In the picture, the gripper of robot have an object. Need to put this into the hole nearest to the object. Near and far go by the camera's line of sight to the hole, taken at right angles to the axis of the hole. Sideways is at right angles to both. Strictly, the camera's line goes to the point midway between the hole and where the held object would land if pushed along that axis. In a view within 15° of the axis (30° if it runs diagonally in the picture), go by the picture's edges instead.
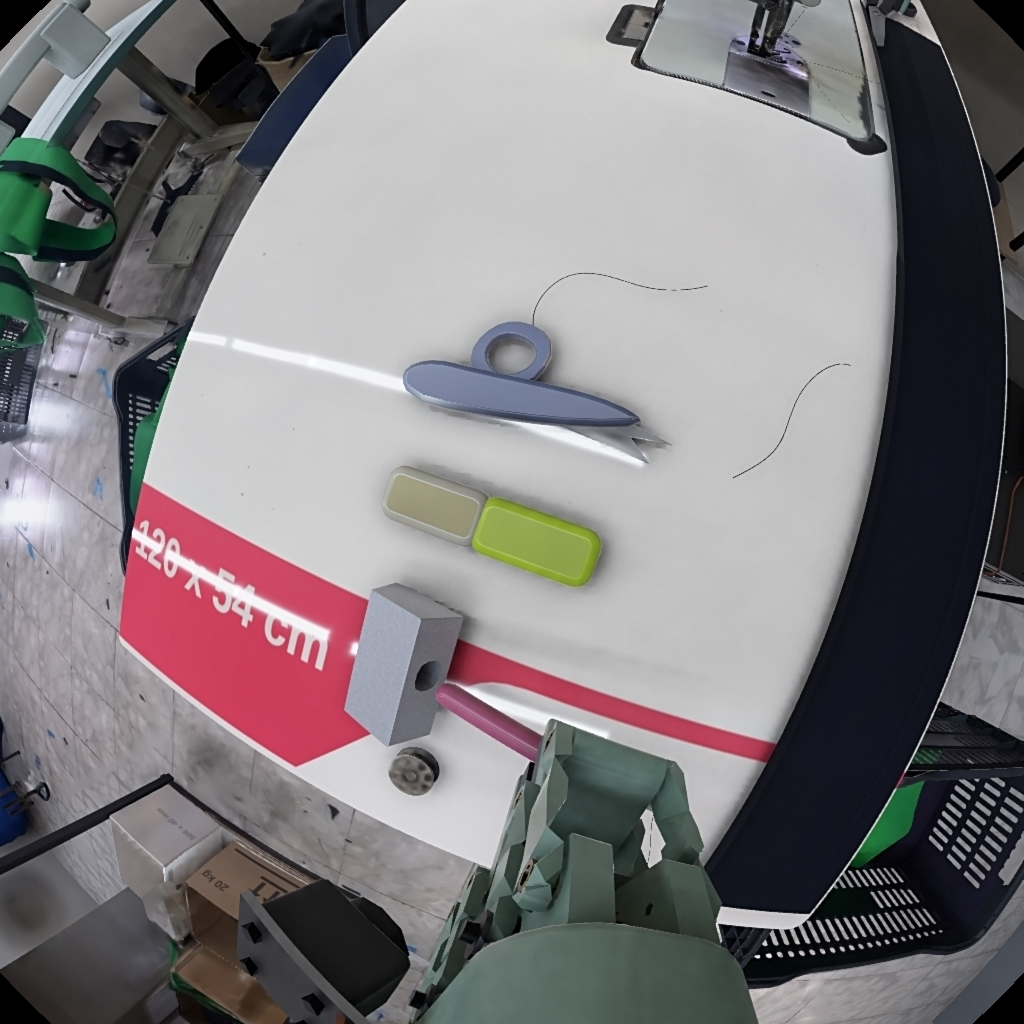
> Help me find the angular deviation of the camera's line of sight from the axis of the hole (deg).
55 deg
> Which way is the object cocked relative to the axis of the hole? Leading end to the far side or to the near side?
near side
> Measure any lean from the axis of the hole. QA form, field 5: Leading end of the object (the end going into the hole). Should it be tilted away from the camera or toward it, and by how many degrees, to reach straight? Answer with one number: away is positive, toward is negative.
8°
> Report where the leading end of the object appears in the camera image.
(439,688)
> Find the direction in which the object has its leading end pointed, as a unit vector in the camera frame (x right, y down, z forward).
[-0.82, -0.33, 0.46]
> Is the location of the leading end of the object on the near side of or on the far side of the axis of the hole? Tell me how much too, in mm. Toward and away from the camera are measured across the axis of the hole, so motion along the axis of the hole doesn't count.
near side, 7.6 mm
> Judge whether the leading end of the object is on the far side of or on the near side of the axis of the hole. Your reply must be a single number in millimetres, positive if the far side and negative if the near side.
-7.6
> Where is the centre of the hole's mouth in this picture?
(428,676)
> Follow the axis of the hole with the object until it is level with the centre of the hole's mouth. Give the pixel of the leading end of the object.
(417,673)
